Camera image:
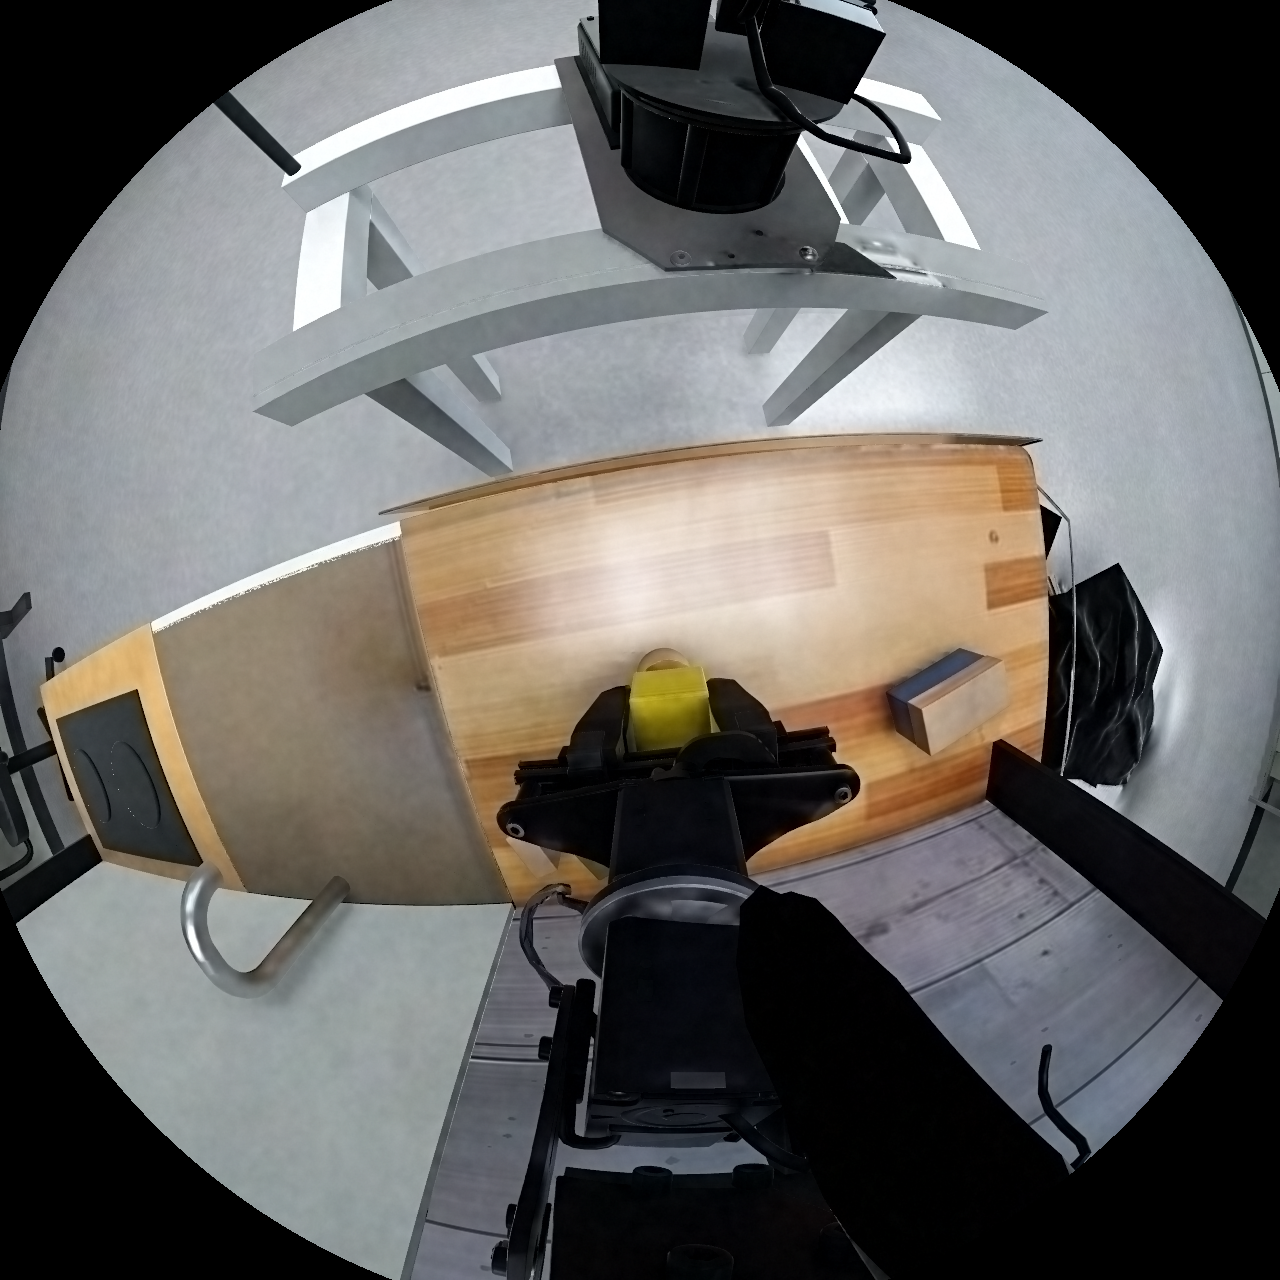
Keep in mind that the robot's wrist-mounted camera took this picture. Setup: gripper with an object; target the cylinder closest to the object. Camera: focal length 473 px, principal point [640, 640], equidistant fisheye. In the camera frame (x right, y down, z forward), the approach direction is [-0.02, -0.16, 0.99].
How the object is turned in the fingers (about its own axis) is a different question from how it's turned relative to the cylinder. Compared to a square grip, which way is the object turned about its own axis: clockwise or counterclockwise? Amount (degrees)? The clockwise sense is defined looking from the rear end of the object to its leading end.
Clockwise, 1°
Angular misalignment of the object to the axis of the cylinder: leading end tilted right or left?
Right
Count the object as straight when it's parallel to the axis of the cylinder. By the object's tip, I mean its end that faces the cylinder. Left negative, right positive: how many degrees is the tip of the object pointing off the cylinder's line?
5°
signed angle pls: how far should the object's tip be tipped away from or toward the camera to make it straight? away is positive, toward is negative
+5°
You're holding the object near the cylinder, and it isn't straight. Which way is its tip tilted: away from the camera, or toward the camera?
toward
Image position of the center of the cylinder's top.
[668, 690]
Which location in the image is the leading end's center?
[671, 702]
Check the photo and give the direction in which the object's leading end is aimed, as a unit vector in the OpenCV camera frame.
[0.04, -0.26, 0.96]
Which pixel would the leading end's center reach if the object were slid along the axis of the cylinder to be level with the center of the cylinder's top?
[667, 690]
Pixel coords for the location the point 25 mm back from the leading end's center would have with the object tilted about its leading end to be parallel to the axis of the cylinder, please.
[676, 722]
